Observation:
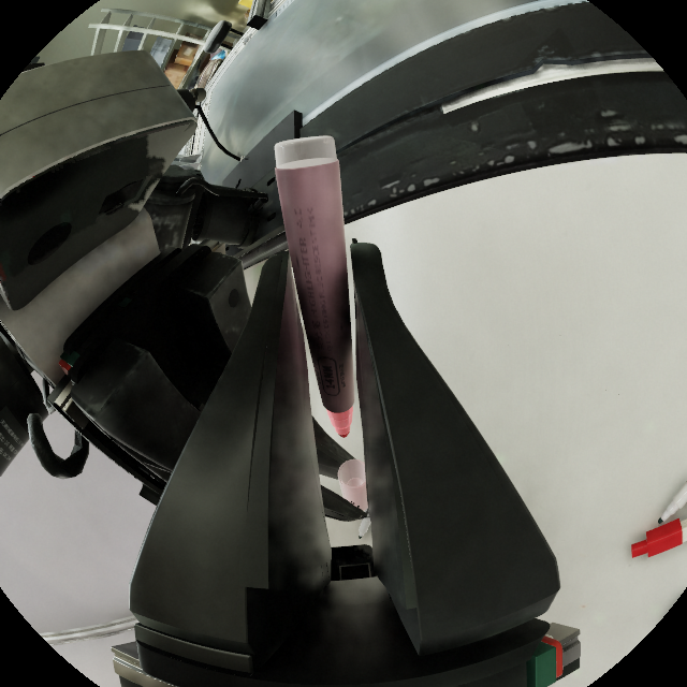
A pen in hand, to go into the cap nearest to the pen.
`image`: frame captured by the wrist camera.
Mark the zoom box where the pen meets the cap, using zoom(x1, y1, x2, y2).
zoom(300, 390, 430, 520)
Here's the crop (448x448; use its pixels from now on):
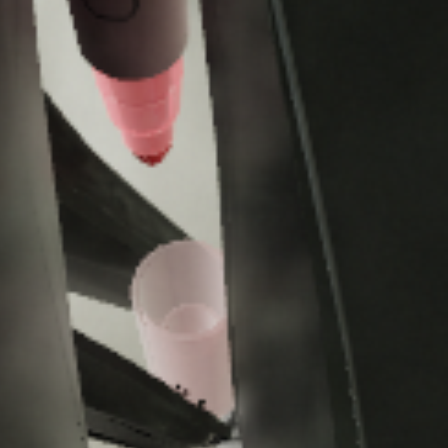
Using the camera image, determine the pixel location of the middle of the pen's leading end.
(150, 160)
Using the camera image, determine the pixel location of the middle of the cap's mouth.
(186, 289)
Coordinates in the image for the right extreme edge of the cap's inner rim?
(234, 282)
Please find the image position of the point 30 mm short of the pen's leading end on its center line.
(129, 14)
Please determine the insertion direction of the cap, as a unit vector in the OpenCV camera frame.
[0.07, 0.72, 0.69]
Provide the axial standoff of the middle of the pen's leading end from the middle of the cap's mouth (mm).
0.9 mm
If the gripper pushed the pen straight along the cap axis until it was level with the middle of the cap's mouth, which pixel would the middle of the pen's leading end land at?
(151, 163)
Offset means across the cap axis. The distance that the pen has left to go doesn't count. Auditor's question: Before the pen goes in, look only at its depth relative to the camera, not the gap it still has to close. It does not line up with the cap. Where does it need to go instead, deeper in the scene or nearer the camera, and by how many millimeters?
Nearer the camera, 16.9 mm
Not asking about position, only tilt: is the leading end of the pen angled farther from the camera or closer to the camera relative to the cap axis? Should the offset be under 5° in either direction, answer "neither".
neither
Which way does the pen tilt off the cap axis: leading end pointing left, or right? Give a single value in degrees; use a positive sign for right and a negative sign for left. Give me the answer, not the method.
0
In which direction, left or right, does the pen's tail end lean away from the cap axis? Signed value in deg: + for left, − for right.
0
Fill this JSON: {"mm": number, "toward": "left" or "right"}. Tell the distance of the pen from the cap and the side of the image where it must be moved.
{"mm": 1.9, "toward": "right"}
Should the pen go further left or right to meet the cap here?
right
